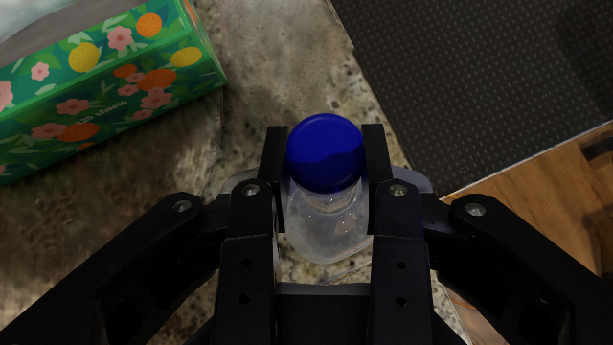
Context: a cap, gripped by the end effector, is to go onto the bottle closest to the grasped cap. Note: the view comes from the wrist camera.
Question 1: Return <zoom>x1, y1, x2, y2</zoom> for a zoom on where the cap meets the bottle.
<zoom>250, 90, 390, 230</zoom>
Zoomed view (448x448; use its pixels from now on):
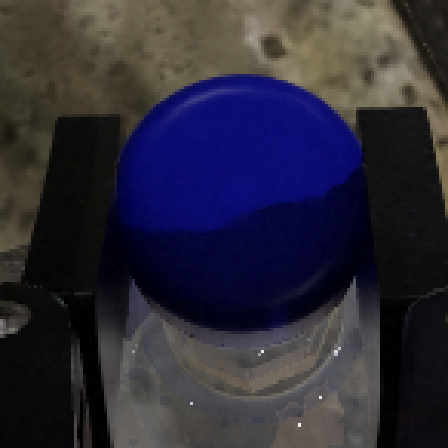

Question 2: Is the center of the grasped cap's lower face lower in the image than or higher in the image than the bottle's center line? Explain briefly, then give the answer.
Bottom at (243, 232), bottle at (248, 287)
Gap along the axis ≈ 7.5 mm
Pushed straight on, it lands at (245, 244)
Its miss has a component of 43.5 px toward the top of the picture
Scale that way ≈ 7.66 px/mm
Offset = 43.5 / 7.66 = 5.7 mm
Answer: higher

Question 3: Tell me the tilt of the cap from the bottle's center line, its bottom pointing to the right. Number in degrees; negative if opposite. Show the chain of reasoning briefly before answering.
Bottom at (243, 232)
20 mm back along its center line: (240, 195)
If it were straight, that would be at (236, 195)
The difference has a component of 4.5 px to the right
At about 9.3 px/mm, that's 4.5 / 9.3 = 0.5 mm
Its tail end leans asin(0.5 / 20) = 1° that way, so its bottom points to the left
Answer: -1
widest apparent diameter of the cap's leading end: 238 px
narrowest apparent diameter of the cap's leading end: 231 px
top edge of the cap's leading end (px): (242, 118)
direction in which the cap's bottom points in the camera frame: [0.06, 0.18, 0.98]
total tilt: 1 degree
